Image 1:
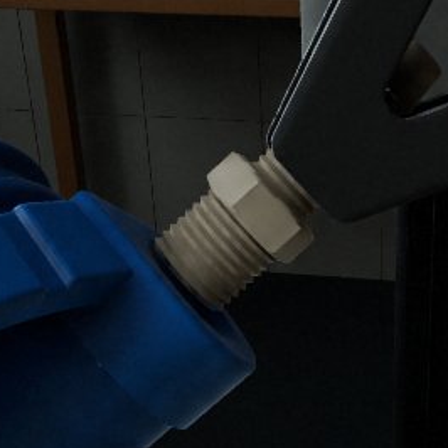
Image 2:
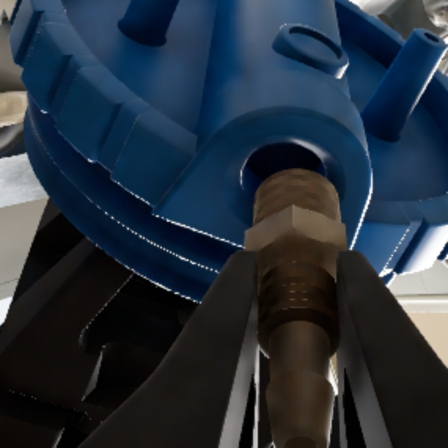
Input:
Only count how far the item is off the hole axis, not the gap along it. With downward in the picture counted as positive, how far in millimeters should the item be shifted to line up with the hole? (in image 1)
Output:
+2.0 mm

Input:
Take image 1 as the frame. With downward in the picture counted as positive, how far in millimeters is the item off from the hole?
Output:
-2.0 mm

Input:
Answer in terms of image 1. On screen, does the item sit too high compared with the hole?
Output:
Yes

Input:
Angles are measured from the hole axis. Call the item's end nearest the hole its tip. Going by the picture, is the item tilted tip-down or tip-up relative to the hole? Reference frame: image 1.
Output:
tip-down

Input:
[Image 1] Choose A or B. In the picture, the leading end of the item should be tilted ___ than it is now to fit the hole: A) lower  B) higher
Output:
B

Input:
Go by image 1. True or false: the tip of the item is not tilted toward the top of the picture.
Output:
True

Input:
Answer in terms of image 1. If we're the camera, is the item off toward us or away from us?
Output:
toward us
